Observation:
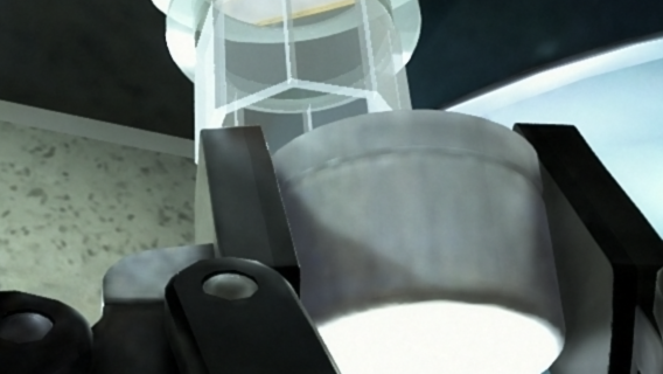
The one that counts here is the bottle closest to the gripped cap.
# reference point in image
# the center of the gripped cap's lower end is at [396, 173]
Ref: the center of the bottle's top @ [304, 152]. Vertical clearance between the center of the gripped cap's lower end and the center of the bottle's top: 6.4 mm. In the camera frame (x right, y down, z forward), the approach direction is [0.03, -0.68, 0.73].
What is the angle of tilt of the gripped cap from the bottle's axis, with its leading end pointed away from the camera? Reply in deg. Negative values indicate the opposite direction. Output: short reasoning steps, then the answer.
If it were straight, the gripped cap would be seen about 52° from end-on
It's seen about 64° from end-on
Its tail end leans 64 - 52 = 12° farther from the camera, so its leading end points closer to the camera
Answer: -12
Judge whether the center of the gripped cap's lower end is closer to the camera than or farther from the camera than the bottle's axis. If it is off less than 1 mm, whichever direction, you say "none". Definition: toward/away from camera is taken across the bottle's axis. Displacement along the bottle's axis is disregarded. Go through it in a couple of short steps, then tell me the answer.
Leading end at [396, 173], bottle at [304, 152]
Gap along the axis ≈ 6.4 mm
Pushed straight on, it lands at [390, 131]
Its miss has a component of 13.6 px closer to the camera
Scale that way ≈ 5.34 px/mm
Offset = 13.6 / 5.34 = 2.5 mm
Answer: closer
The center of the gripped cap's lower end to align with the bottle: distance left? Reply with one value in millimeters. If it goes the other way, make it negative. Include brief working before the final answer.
Leading end at [396, 173], bottle at [304, 152]
Gap along the axis ≈ 6.4 mm
Pushed straight on, it lands at [390, 131]
Its miss has a component of 87.3 px right
Scale that way ≈ 8.43 px/mm
Offset = 87.3 / 8.43 = 10.4 mm
Answer: 10.4
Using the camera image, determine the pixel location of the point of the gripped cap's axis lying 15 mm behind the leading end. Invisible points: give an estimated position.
[411, 298]
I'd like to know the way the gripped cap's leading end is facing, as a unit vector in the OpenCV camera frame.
[0.01, -0.82, 0.58]
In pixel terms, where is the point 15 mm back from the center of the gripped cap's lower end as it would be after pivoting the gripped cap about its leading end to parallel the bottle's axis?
[412, 284]
